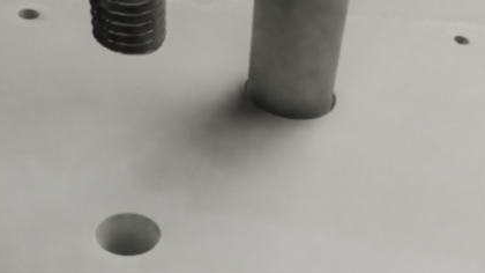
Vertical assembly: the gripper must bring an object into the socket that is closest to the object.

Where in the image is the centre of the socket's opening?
(127, 233)
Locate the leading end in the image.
(130, 36)
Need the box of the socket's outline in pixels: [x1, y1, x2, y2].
[95, 213, 159, 254]
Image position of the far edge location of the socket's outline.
(126, 213)
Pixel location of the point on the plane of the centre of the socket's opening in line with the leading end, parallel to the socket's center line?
(139, 225)
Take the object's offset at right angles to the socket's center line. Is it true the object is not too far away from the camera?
No
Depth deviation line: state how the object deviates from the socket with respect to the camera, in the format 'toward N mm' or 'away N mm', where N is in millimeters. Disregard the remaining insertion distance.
away 1.7 mm
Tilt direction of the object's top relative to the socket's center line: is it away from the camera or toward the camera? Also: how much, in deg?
Toward, 7°
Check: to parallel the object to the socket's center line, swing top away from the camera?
Yes
